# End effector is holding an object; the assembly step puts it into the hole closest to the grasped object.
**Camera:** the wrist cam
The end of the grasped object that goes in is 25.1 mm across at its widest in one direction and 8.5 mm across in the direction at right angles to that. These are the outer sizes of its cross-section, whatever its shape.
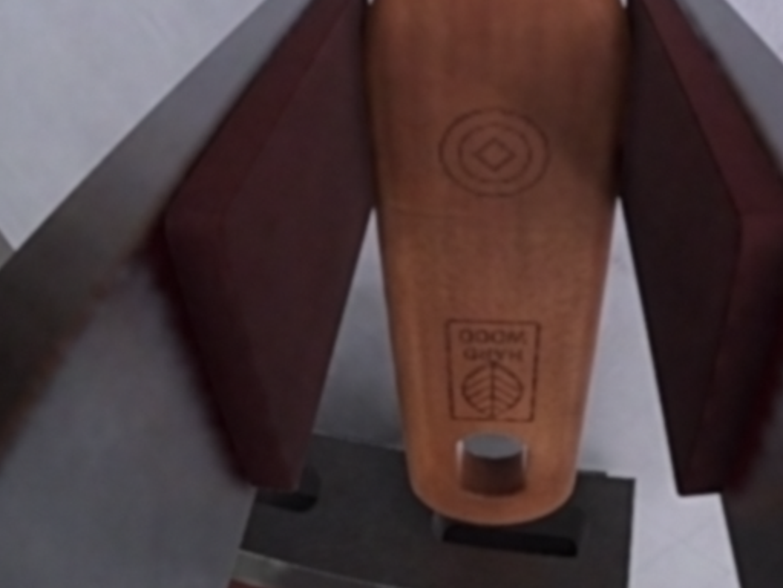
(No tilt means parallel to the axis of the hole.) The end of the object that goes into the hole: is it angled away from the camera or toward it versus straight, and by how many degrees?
Toward the camera, 10°
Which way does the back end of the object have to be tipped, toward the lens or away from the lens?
Toward the lens
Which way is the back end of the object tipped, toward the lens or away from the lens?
Away from the lens
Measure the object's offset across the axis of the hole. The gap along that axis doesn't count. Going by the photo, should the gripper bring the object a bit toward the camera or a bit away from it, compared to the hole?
A bit toward the camera, 2.2 mm.
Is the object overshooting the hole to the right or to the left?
left
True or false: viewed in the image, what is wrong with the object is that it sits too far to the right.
False
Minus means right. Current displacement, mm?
3.3 mm
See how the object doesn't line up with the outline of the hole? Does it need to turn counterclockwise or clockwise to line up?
clockwise
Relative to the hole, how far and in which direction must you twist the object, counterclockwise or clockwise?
Twist it 6° clockwise.
